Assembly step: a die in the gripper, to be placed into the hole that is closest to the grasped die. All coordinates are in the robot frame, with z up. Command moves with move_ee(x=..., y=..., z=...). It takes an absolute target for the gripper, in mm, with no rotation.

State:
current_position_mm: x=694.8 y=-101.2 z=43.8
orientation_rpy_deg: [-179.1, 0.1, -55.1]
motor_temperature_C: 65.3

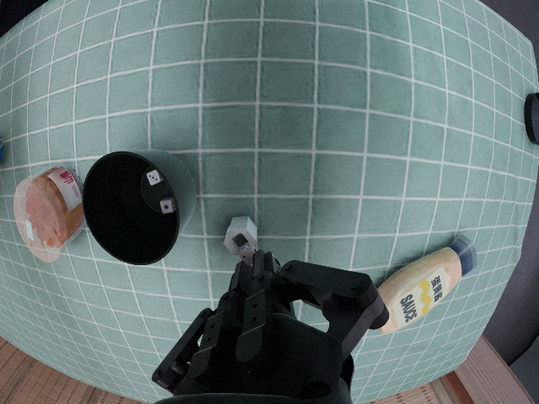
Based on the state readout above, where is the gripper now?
x=694.8 y=-101.2 z=43.8

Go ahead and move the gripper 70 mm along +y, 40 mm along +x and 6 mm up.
move_ee(x=734.8, y=-31.2, z=49.8)

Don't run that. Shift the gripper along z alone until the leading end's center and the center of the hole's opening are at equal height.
move_ee(x=694.8, y=-101.2, z=41.6)
